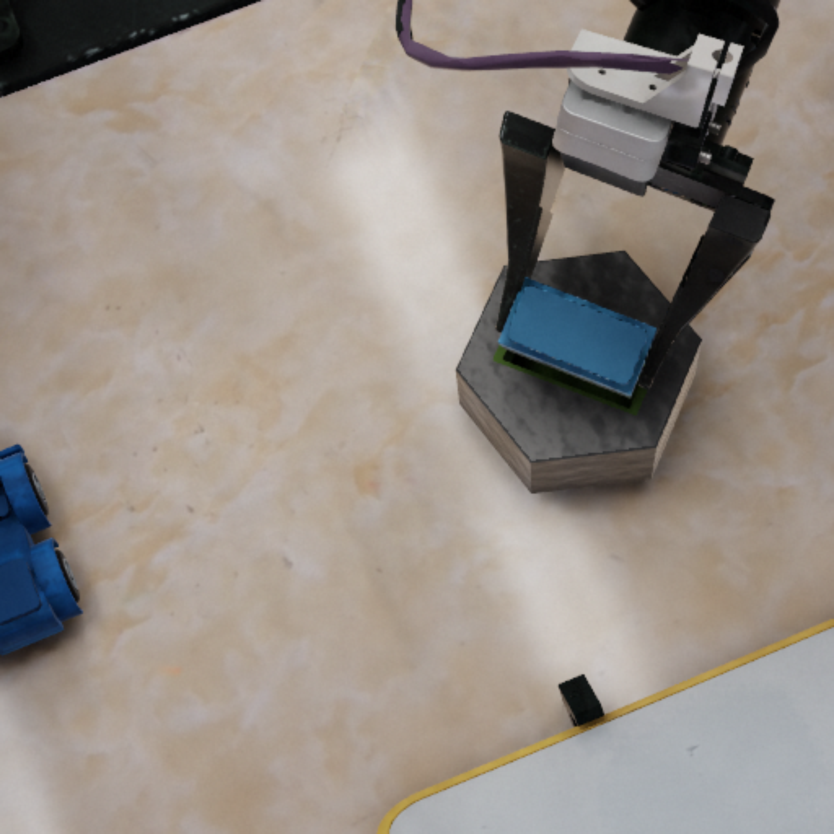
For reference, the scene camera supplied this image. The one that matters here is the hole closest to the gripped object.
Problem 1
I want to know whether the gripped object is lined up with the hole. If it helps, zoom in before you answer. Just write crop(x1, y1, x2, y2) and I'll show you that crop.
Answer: crop(480, 210, 760, 490)
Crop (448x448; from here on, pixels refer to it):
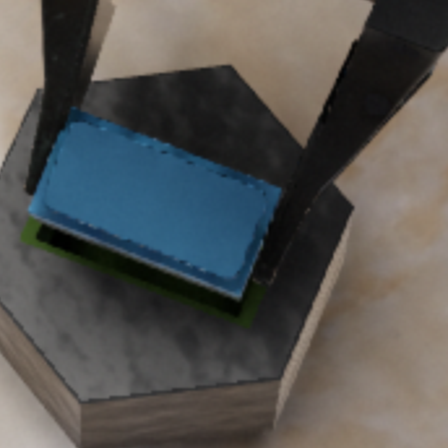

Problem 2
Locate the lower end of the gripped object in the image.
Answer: x=157, y=210

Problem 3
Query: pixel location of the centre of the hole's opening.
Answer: x=156, y=230

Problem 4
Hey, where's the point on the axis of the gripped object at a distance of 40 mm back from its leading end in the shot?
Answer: x=154, y=199

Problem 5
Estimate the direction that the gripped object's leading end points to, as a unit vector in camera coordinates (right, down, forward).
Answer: [0.11, 0.04, 0.99]

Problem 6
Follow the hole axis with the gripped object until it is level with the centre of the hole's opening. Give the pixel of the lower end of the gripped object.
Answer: x=157, y=225

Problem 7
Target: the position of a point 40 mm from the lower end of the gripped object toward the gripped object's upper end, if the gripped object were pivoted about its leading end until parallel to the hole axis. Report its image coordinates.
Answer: x=160, y=156

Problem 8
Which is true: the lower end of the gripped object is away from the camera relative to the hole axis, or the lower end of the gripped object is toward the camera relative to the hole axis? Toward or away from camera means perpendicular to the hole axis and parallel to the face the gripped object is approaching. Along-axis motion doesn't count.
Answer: away

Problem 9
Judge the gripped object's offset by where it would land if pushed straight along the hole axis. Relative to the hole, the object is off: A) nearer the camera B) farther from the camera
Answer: B

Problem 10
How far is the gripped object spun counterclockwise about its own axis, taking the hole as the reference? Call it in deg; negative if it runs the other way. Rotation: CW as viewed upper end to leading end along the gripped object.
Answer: 0

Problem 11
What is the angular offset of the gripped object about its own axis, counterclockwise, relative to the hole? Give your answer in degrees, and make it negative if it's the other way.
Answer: 0

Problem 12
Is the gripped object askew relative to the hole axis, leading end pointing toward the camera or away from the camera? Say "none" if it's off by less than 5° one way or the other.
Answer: away

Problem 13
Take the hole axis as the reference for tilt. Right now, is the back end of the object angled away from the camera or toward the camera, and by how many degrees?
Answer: Toward the camera, 18 degrees
